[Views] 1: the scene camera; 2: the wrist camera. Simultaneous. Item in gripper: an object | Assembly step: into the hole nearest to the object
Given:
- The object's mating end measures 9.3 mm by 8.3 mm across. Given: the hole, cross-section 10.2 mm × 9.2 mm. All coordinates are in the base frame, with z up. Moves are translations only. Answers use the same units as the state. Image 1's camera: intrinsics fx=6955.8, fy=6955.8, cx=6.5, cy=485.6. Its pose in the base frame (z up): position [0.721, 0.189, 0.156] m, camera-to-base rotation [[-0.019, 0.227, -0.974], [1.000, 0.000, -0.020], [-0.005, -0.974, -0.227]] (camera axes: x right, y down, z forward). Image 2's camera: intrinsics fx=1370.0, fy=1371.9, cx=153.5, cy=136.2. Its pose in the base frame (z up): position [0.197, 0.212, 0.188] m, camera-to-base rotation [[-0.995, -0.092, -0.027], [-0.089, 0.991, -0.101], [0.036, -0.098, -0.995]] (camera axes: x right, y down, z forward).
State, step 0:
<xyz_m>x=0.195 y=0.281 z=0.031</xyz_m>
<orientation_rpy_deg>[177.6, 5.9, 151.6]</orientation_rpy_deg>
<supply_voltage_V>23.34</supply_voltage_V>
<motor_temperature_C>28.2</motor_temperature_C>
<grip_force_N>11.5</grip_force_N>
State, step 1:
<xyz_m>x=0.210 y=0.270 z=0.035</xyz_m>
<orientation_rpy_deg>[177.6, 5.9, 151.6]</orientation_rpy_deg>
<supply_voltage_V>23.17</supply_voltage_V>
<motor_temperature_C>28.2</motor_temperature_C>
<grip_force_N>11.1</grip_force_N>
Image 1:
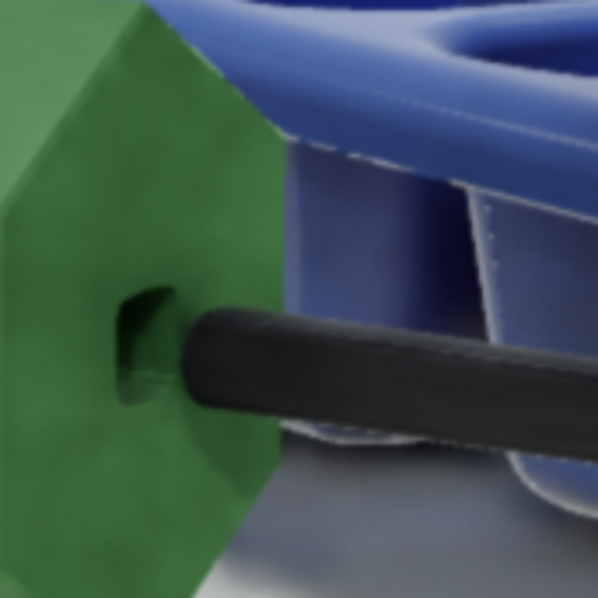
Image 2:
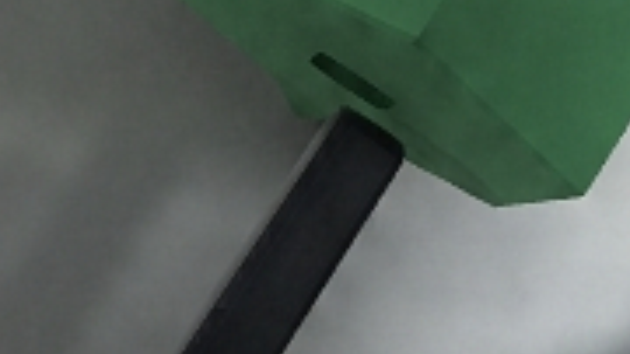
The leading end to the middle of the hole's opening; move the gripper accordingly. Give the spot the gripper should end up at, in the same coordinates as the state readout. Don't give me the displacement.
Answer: x=0.213 y=0.266 z=0.036
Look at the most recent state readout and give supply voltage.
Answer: 23.17 V
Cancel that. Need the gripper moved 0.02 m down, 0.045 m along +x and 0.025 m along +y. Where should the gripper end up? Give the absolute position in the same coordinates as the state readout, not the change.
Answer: x=0.255 y=0.295 z=0.015
